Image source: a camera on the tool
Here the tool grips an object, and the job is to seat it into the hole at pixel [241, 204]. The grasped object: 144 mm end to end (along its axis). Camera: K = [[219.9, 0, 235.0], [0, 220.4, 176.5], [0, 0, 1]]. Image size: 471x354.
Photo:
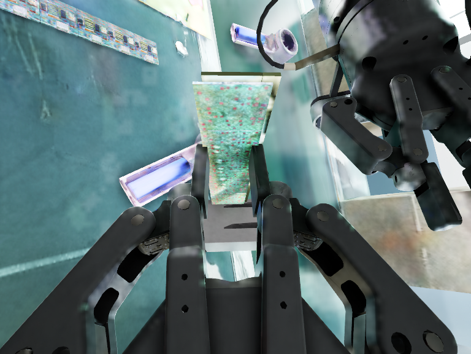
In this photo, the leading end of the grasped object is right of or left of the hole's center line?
Left

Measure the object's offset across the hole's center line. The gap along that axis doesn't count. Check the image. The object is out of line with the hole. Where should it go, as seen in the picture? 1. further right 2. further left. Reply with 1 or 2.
1

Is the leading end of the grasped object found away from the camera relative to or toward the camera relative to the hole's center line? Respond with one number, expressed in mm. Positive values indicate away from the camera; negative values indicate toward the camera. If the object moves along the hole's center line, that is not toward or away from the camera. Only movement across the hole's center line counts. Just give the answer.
0.8

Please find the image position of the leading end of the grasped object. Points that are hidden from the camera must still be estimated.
(229, 202)

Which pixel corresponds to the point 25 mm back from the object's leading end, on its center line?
(230, 192)

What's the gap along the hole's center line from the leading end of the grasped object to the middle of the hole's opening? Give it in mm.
Unclear at this size: probably 0 to 7 mm. A closer look would help.

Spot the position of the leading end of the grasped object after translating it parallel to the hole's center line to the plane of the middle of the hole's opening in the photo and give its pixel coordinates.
(229, 202)

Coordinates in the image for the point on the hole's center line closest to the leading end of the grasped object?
(241, 204)
